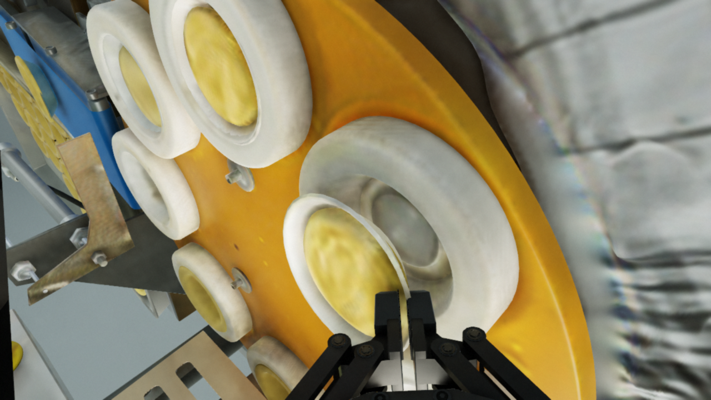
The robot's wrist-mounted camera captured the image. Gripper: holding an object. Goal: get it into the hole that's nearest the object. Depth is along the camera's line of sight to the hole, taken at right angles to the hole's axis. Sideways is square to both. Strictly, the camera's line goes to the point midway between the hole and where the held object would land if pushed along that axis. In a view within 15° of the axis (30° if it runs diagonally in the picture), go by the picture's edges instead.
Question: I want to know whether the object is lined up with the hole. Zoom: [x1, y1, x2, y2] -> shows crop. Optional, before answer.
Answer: [210, 100, 510, 400]
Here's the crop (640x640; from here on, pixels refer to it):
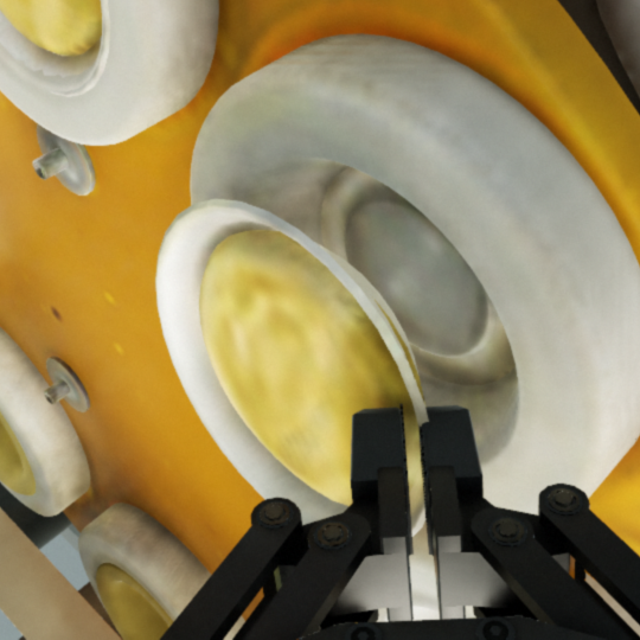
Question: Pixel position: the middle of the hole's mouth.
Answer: [366, 320]
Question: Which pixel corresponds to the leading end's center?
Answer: [330, 345]
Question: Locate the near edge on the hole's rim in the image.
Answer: [456, 250]
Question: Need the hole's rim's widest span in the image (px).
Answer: 365
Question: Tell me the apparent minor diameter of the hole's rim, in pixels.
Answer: 196
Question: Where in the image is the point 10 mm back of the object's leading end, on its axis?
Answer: [295, 370]
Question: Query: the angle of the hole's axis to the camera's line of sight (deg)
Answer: 57
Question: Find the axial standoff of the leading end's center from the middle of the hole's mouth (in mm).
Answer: 4.4
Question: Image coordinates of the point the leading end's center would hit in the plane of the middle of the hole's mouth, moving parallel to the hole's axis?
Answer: [345, 334]
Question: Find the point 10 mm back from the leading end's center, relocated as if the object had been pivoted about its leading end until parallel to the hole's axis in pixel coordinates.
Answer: [295, 373]
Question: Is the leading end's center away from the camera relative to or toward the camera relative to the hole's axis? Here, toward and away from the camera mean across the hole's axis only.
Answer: away
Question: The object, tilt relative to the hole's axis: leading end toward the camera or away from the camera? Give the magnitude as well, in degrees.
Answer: 4 degrees away
